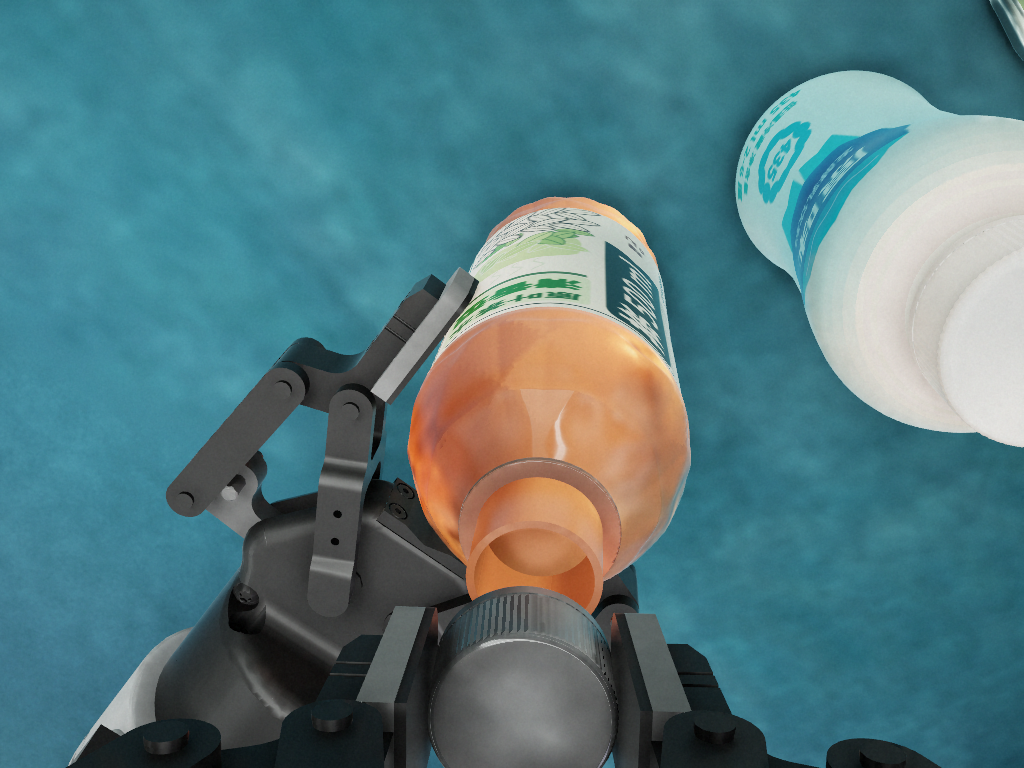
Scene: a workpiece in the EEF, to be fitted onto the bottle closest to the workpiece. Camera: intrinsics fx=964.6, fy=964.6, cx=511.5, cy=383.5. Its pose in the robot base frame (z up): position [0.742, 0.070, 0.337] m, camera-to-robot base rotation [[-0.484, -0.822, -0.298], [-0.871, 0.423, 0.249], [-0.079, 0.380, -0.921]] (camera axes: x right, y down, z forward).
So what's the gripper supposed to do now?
Tilt the workpiece's rear end 2 degrees left and 11 degrees away from the camera, pivoting on its leading end. Move the workpiece 7.0 mm toward the camera. Then slide it straight on.

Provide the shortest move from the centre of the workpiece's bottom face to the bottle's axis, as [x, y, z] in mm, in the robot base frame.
[5.7, -4.1, 0.0]

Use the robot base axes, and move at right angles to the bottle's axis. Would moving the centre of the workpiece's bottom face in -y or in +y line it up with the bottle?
-y
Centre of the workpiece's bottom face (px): [523, 667]
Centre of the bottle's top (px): [534, 580]
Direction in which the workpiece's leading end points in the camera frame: [0.02, -0.21, 0.98]
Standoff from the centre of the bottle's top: 15.6 mm
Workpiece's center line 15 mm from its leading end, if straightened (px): [517, 730]
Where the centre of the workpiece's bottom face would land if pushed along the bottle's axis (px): [529, 612]
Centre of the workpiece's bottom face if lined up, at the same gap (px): [528, 634]
